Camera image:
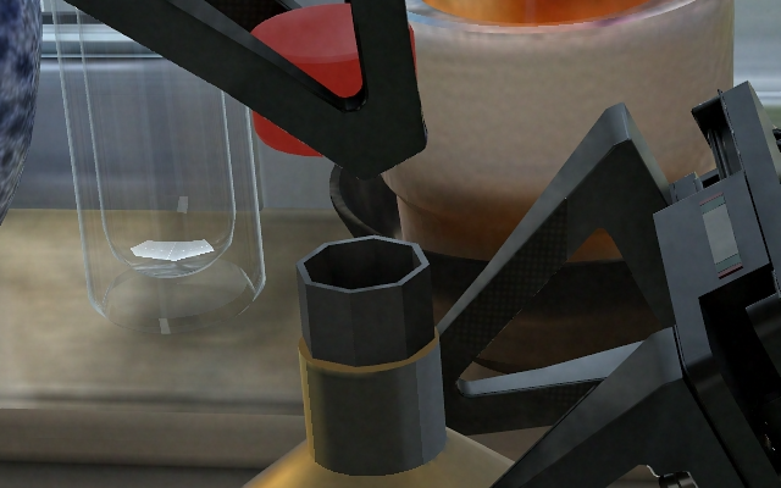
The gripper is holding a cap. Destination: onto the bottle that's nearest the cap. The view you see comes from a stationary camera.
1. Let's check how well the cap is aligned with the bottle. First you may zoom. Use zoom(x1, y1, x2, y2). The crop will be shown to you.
zoom(200, 0, 660, 460)
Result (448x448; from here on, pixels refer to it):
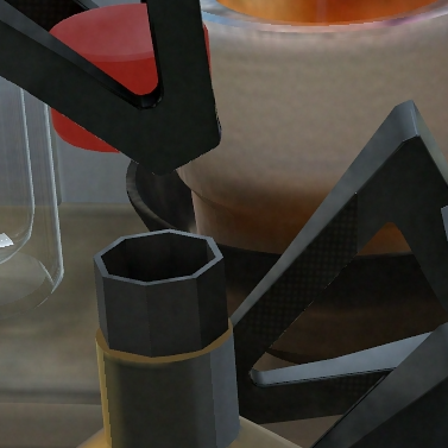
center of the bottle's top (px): (157, 256)
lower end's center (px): (134, 123)
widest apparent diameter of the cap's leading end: 160 px
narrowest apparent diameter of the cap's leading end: 62 px
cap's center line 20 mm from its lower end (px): (125, 29)
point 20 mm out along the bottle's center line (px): (150, 165)
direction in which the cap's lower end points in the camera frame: [0.08, 0.90, 0.42]
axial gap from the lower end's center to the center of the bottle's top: 29 mm
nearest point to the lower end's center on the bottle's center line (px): (146, 122)
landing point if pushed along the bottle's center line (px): (145, 258)

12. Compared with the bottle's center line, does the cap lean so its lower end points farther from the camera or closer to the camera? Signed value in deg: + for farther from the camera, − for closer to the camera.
0.5
